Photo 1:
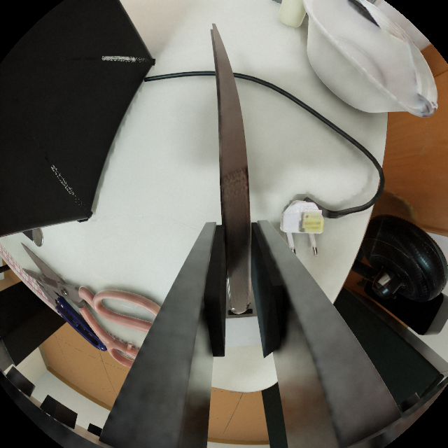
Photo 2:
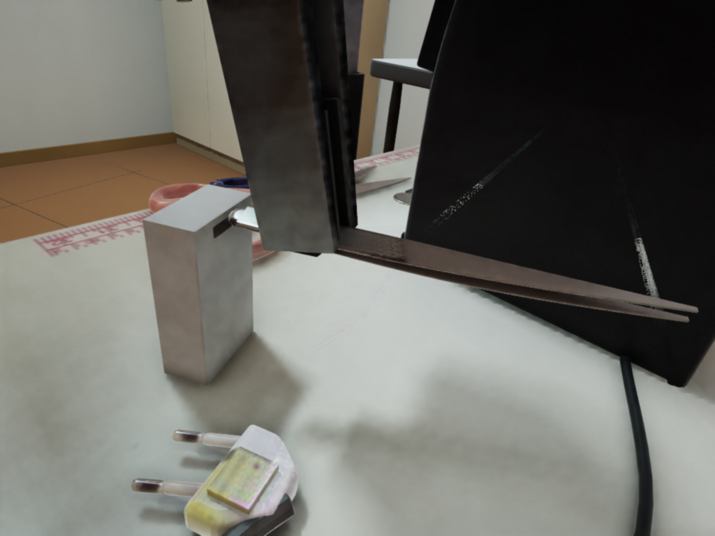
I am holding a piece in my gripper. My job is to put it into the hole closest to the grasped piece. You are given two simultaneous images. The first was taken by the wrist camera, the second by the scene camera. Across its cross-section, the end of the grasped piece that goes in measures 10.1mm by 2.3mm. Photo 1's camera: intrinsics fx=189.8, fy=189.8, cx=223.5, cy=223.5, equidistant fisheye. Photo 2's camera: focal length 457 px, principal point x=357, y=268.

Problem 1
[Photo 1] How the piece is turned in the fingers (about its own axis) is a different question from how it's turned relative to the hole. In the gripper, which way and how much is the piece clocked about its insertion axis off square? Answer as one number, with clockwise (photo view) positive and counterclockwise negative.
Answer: -18°
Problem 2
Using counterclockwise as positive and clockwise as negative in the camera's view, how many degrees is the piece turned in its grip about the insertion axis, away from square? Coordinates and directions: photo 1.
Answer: +18°
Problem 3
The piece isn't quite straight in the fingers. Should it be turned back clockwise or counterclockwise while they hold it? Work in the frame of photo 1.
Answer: It should be turned back clockwise, 18 degrees.
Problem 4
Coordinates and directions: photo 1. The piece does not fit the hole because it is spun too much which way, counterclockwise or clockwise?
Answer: counterclockwise
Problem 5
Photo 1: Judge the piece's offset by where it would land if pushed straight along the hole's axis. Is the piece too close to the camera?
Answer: Yes.
